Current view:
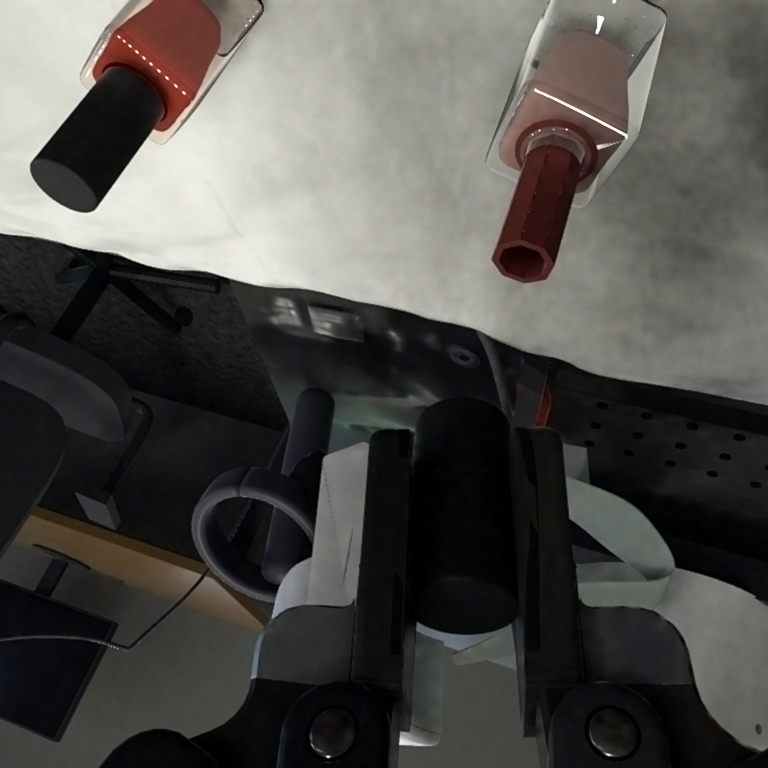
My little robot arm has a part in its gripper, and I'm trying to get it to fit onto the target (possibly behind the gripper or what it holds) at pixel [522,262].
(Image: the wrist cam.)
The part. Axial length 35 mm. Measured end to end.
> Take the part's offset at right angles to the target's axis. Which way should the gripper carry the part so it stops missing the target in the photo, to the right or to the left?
It should carry it to the right.

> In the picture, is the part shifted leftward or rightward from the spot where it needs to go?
It's shifted leftward.

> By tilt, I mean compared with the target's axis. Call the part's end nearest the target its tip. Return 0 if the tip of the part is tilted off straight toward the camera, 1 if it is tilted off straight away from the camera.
1

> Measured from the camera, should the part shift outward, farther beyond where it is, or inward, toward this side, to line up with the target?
Inward

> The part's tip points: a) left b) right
a

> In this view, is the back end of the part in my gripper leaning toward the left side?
No

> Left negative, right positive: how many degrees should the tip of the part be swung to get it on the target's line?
13°
